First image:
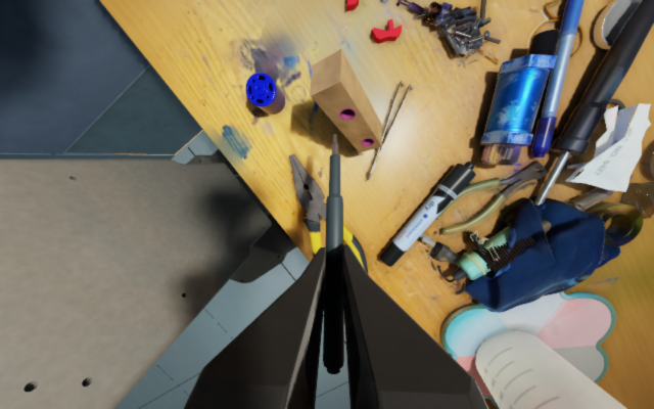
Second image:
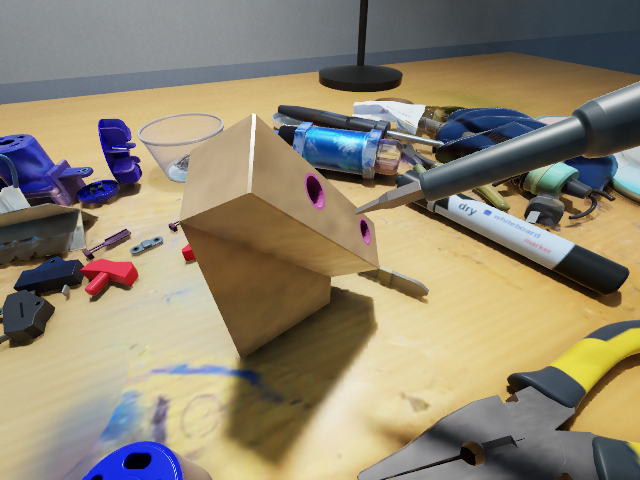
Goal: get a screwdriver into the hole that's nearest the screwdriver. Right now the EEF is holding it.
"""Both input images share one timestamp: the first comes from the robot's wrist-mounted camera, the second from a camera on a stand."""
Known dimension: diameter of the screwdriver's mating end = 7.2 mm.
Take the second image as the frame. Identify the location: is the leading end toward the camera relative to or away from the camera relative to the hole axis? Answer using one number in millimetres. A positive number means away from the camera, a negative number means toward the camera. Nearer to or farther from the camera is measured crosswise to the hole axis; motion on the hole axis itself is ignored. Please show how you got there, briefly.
The second image: leading end at [355, 211], hole at [315, 191]
The first image: leading end at [335, 134], hole at [347, 114]
Let g be the gap along the axis, d the offset away from the second image's camera, and s the offset downward in the second image
s ≈ 8.8 mm
In the second image it looks 8.2 mm out along the axis: 0.89 g + 0.45 d - 0.03 s = 8.2
In the first image it looks -8.4 mm across the axis (right is positive): 0.86 d - 0.51 s = -8.4
Solving: g = 11.8 mm, d = -4.5 mm
=> -4.5

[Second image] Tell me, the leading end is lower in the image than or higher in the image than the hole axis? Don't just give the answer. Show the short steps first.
Leading end at [355, 211], hole at [315, 191]
Gap along the axis ≈ 11.7 mm
Pushed straight in, it lands at [318, 222]
Its miss has a component of 30.7 px down in the image
Scale that way ≈ 3.47 px/mm
Offset = 30.7 / 3.47 = 8.8 mm
=> Lower

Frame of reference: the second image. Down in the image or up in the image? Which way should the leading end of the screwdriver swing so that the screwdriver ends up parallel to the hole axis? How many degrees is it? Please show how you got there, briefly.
Leading end at [355, 211]
50 mm back along its center line: [610, 124]
If it were straight, that would be at [614, 135]
The difference has a component of 12.2 px up in the image
At about 5.71 px/mm, that's 12.2 / 5.71 = 2.1 mm
Its tail end leans asin(2.1 / 50) = 2° that way, so its leading end points down in the image
=> Up, 2°
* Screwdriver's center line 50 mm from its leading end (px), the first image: [334, 203]
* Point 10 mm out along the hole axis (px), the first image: [347, 127]
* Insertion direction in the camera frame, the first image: [0.04, -0.96, 0.27]
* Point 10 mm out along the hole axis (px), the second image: [345, 180]
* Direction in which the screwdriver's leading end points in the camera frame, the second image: [-0.84, 0.26, 0.48]
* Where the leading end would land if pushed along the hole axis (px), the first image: [335, 120]
